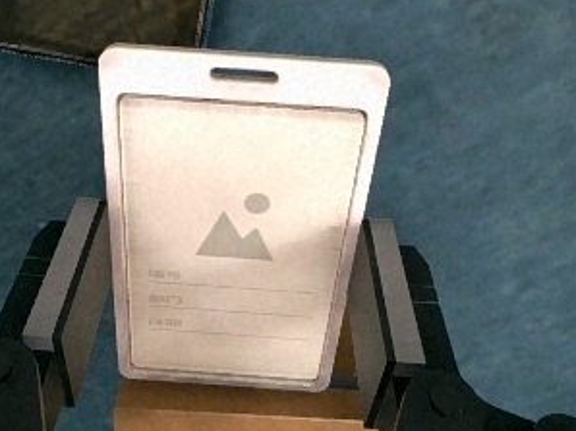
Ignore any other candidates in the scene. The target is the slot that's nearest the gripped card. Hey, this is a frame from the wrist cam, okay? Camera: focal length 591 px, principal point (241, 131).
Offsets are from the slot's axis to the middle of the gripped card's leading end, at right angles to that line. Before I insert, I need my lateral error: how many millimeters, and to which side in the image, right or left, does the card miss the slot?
11.5 mm, left
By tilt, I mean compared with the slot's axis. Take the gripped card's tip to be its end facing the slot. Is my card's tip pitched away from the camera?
Yes.
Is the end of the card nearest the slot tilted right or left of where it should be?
left
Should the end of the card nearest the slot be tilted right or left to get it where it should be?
right
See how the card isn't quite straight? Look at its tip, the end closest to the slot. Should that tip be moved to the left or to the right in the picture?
Right
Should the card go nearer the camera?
No
